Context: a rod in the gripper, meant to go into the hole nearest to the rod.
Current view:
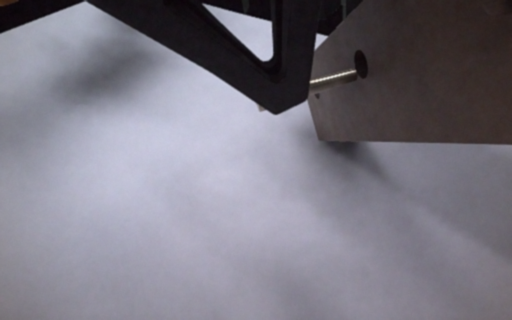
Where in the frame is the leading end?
(355, 73)

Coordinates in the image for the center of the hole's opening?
(360, 64)

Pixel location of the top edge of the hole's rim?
(357, 49)

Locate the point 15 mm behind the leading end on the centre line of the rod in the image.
(318, 84)

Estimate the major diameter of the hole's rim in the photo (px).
30 px

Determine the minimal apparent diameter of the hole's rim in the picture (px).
13 px

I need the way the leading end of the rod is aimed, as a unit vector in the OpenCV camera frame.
[0.96, -0.28, 0.04]

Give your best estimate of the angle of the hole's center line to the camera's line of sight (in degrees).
66 degrees

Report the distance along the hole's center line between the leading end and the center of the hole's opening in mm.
2 mm

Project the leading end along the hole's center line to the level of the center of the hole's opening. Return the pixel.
(360, 72)

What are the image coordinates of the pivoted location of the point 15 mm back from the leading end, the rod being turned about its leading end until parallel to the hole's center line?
(319, 84)

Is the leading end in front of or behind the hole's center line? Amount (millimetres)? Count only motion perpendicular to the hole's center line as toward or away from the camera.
Behind, 2 mm

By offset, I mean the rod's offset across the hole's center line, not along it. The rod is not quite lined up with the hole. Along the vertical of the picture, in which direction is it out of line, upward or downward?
Downward

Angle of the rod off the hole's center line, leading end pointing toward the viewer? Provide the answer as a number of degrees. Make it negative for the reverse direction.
1
